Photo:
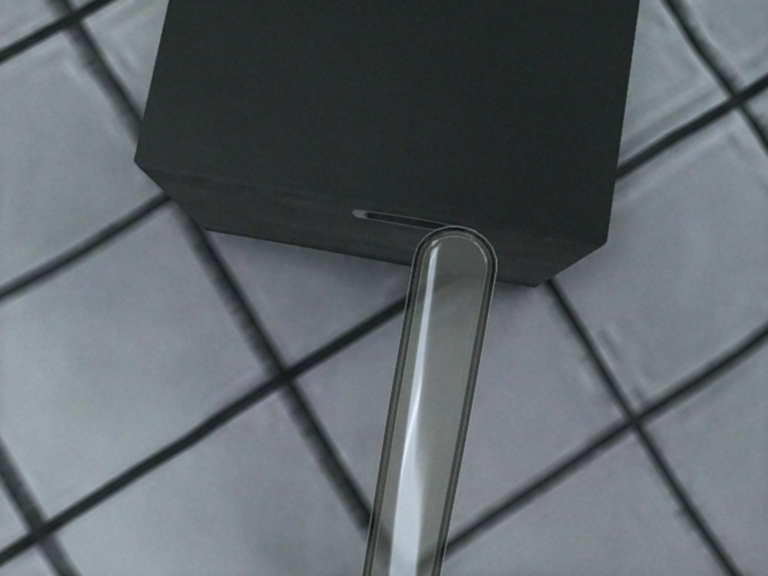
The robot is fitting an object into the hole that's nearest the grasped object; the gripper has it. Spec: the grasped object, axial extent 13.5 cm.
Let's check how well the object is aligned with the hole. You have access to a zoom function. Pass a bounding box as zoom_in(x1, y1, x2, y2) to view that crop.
zoom_in(240, 80, 660, 500)
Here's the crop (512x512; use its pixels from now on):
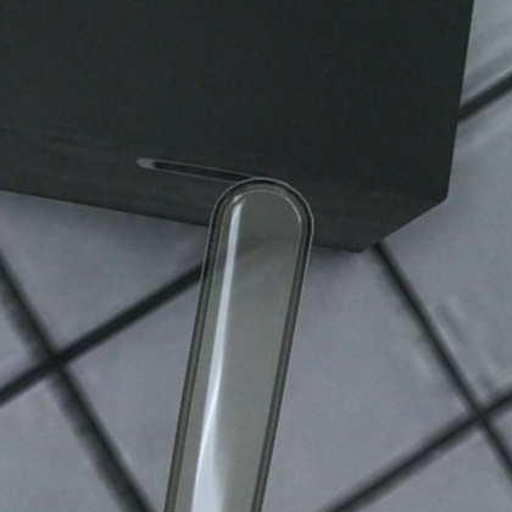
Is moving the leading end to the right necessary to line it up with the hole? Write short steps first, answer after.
Leading end at [270, 179], hole at [213, 174]
Gap along the axis ≈ 0.4 mm
Pushed straight in, it lands at [270, 175]
Its miss has a component of 56.8 px to the right
Scale that way ≈ 9.59 px/mm
Offset = 56.8 / 9.59 = 5.9 mm
Final answer: no
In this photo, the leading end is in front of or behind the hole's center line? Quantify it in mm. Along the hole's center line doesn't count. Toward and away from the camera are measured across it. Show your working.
Leading end at [270, 179], hole at [213, 174]
Gap along the axis ≈ 0.4 mm
Pushed straight in, it lands at [270, 175]
Its miss has a component of 8.0 px toward the viewer
Scale that way ≈ 2.1 px/mm
Offset = 8.0 / 2.1 = 3.8 mm
Final answer: in front, 3.8 mm
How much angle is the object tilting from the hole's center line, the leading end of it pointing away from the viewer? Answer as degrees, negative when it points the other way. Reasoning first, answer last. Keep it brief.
If it were straight, the object would be seen about 77° from end-on
It's seen about 88° from end-on
Its tail end leans 88 - 77 = 11° away from the viewer, so its leading end points toward the viewer
Final answer: -11
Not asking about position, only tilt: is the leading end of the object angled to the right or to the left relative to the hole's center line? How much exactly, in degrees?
0°
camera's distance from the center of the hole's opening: 10.2 cm
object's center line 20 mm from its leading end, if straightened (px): [238, 373]
